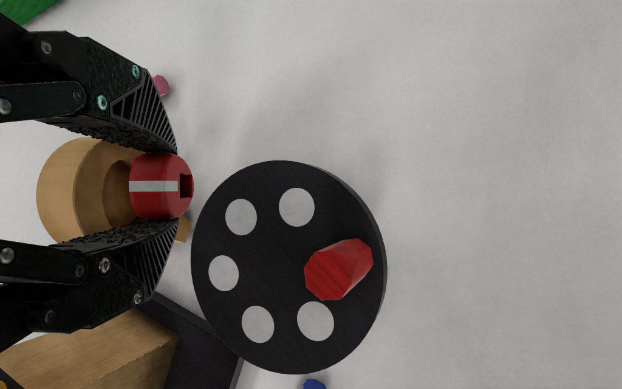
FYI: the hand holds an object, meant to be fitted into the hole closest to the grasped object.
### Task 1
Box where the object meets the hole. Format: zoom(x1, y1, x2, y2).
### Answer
zoom(50, 110, 200, 260)
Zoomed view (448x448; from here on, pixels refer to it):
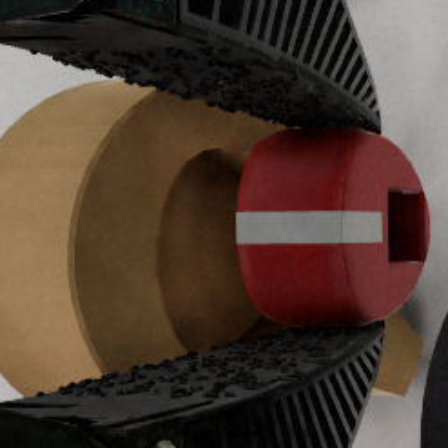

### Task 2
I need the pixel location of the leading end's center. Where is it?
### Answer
(287, 227)

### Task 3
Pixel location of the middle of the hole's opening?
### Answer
(245, 255)

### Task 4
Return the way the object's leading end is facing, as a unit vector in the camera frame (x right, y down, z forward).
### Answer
[-0.99, 0.00, 0.14]

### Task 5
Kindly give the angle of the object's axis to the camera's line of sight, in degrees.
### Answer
58

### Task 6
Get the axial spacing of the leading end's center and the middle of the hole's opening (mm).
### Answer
13

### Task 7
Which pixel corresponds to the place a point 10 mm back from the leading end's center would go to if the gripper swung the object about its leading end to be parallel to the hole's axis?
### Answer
(333, 227)

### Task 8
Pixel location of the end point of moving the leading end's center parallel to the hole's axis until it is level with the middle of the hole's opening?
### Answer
(230, 227)

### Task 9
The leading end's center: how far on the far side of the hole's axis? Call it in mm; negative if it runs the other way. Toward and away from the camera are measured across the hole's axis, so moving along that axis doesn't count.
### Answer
-3

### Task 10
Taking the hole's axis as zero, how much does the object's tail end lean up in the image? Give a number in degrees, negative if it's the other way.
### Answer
1

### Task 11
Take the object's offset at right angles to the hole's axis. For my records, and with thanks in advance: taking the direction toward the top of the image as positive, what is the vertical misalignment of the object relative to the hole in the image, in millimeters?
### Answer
+5 mm

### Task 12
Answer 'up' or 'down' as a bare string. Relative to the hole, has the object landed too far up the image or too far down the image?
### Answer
up

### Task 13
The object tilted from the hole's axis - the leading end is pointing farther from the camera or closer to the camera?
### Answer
closer
